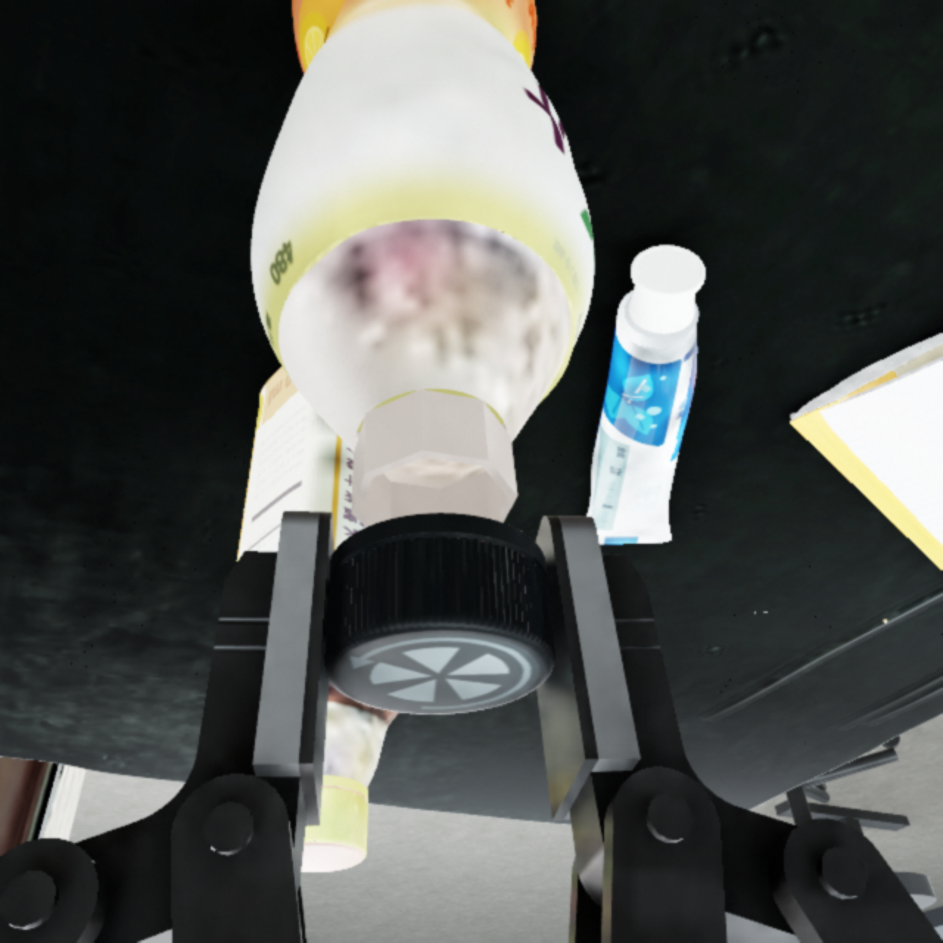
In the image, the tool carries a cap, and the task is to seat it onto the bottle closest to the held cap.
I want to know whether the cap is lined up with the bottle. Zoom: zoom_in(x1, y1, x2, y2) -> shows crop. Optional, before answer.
zoom_in(290, 420, 670, 800)
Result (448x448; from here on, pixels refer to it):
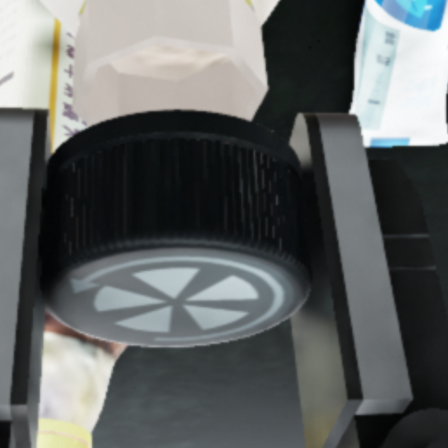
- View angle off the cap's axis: 61 degrees
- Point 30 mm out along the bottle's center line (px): (176, 311)

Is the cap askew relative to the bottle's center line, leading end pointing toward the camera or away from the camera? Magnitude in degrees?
Toward, 4 degrees

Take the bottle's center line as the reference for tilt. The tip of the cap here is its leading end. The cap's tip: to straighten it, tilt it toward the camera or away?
Away, by 4°.

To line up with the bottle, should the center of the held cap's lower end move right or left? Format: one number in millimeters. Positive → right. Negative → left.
-0.1
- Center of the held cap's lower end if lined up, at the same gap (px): (172, 178)
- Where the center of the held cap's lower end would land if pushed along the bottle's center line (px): (171, 100)
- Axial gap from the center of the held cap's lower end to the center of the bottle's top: 12.2 mm
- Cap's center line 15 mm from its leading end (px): (175, 292)
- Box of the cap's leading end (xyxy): [45, 108, 300, 235]
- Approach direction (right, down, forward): [-0.05, -0.76, 0.64]
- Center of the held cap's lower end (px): (173, 178)
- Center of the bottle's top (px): (170, 100)
